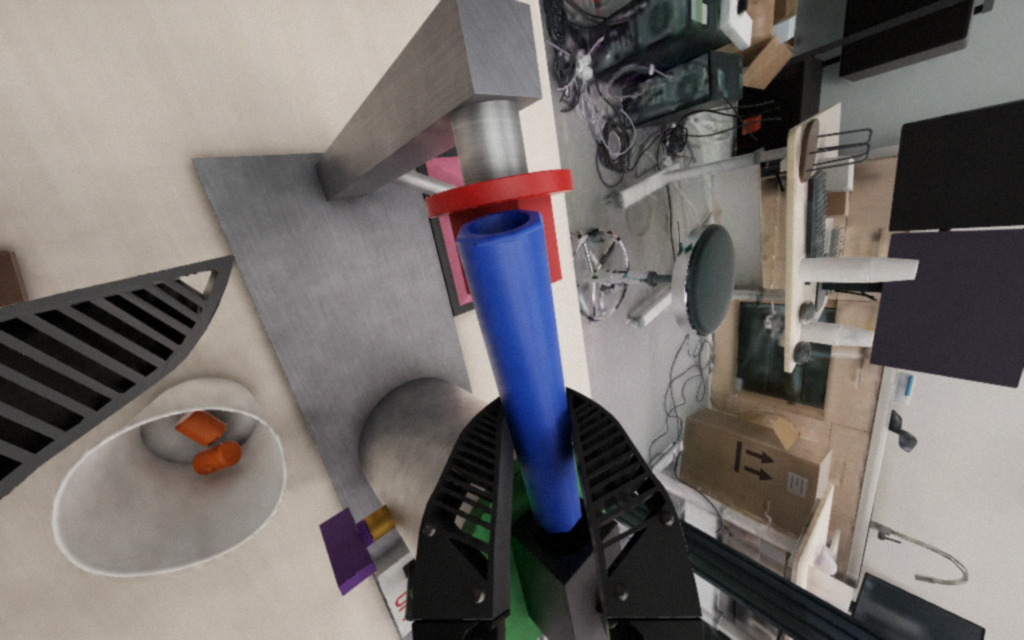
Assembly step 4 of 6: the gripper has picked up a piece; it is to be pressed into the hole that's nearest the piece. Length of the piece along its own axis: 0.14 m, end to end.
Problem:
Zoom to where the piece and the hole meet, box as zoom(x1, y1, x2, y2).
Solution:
zoom(430, 340, 730, 640)
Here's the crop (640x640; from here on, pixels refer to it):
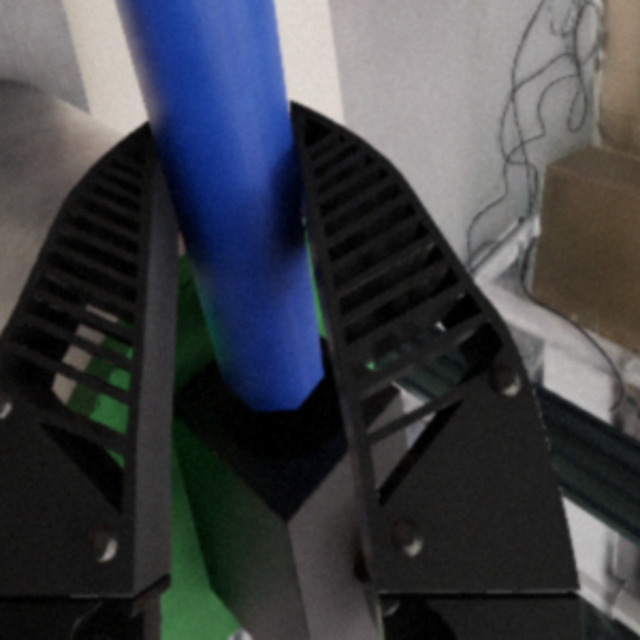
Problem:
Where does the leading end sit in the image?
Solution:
[272, 360]
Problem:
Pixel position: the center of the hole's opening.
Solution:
[279, 396]
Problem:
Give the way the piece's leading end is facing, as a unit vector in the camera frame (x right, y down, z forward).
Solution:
[0.18, 0.82, 0.54]
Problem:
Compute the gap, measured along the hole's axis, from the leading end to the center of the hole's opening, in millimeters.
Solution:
7.9 mm
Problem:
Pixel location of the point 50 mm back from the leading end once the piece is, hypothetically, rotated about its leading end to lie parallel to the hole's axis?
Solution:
[238, 173]
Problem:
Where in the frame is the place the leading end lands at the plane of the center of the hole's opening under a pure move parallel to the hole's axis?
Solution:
[276, 386]
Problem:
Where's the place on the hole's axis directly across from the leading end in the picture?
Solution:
[274, 369]
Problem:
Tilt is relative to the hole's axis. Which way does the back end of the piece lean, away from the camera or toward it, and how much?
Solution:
Toward the camera, 15 degrees.
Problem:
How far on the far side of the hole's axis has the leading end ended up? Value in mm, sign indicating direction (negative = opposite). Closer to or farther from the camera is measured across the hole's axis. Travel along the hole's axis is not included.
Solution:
2.4
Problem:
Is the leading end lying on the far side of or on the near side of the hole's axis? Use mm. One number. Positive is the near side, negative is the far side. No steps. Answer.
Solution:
-2.4
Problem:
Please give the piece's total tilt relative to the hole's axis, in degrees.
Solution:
15°
